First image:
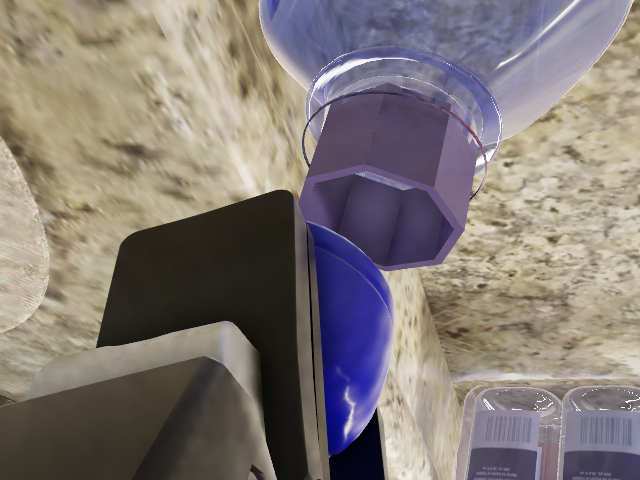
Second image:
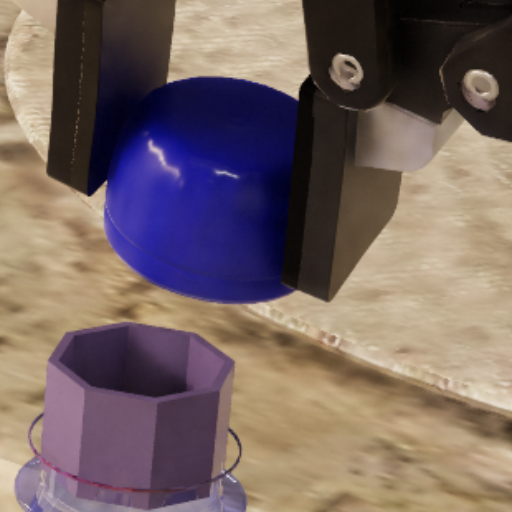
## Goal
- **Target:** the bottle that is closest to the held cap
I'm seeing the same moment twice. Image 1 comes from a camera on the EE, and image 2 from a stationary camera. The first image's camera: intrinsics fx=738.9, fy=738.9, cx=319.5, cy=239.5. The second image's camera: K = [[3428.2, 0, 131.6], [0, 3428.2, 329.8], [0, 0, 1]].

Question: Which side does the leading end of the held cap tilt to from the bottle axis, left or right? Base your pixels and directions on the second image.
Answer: Left
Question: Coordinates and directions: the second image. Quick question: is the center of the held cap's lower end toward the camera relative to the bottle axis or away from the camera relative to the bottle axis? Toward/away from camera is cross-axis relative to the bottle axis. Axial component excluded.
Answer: Away
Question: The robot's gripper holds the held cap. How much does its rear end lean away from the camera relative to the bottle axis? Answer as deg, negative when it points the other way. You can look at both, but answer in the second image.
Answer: -8.6
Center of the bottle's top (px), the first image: (376, 222)
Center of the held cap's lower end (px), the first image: (286, 289)
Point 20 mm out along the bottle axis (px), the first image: (347, 336)
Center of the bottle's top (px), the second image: (142, 360)
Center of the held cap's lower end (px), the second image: (210, 246)
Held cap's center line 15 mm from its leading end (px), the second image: (230, 154)
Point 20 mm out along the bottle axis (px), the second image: (153, 229)
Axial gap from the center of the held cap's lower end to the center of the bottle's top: 15.9 mm
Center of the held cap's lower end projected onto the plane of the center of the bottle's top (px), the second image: (201, 349)
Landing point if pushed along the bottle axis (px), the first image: (314, 202)
